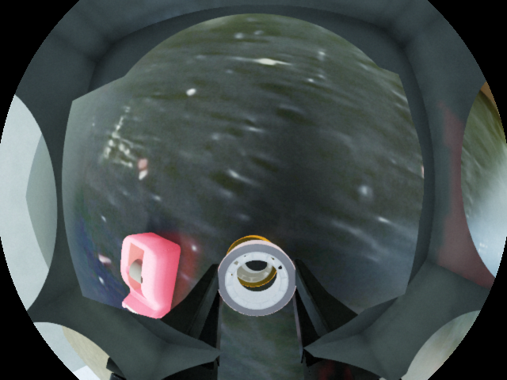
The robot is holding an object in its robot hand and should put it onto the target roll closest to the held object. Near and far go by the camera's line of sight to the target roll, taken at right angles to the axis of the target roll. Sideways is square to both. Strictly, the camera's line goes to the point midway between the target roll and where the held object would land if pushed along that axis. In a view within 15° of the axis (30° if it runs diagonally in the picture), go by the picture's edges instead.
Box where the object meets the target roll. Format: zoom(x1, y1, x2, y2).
zoom(160, 200, 310, 350)
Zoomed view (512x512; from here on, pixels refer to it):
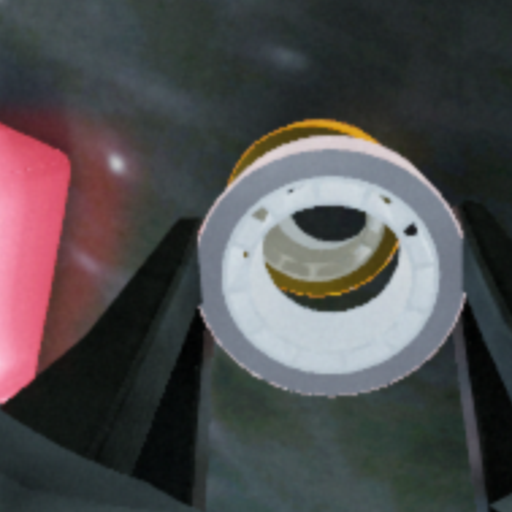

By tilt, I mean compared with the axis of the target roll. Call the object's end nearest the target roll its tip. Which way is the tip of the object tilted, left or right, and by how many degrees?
Left, 7 degrees

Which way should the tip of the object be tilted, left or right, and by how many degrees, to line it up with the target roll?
Right, 7 degrees

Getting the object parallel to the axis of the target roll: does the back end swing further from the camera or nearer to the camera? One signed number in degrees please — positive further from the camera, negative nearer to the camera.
4

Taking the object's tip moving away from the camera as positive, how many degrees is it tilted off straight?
4°

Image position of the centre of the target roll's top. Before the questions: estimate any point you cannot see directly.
(312, 213)

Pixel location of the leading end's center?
(331, 250)

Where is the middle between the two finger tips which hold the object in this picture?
(330, 233)

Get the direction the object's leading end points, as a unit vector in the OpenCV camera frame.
[0.03, 0.18, 0.98]

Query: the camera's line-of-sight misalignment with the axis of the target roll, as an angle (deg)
17°

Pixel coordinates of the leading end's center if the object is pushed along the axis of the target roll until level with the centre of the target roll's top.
(349, 215)
